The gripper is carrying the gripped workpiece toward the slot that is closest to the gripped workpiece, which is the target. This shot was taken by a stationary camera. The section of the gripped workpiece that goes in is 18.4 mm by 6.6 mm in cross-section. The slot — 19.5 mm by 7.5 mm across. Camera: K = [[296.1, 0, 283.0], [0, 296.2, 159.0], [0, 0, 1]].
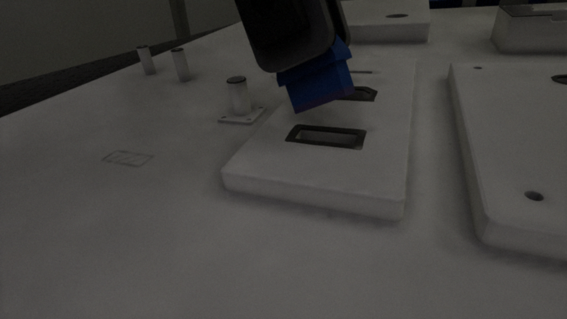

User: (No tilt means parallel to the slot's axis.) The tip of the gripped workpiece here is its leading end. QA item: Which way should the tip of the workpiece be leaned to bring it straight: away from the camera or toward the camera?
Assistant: The tip should be leaned 23° away from the camera.
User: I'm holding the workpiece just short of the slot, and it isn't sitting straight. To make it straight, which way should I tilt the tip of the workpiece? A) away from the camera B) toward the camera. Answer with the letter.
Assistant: A
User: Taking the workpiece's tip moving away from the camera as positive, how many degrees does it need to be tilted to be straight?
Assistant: 23°
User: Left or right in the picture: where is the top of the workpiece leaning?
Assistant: Left
